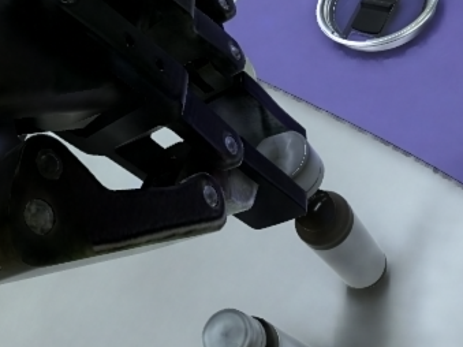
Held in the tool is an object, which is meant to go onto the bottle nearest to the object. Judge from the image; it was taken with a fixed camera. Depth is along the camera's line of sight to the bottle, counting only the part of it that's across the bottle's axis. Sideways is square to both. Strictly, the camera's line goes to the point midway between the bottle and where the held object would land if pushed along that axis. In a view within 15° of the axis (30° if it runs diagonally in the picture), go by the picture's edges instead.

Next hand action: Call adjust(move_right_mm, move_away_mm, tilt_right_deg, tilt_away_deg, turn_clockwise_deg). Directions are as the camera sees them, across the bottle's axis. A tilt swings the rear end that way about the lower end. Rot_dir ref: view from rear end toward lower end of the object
adjust(-2.9, 4.0, -1, 0, 0)
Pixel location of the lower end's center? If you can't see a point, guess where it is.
[295, 176]
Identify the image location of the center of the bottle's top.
[312, 207]
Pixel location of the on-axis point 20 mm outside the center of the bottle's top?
[290, 183]
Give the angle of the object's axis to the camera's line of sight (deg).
39
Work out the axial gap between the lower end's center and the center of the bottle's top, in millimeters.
26
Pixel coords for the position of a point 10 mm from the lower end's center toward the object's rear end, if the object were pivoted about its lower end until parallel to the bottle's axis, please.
[282, 162]
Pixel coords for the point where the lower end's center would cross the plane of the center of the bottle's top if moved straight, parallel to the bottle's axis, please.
[323, 209]
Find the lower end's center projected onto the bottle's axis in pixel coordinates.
[283, 175]
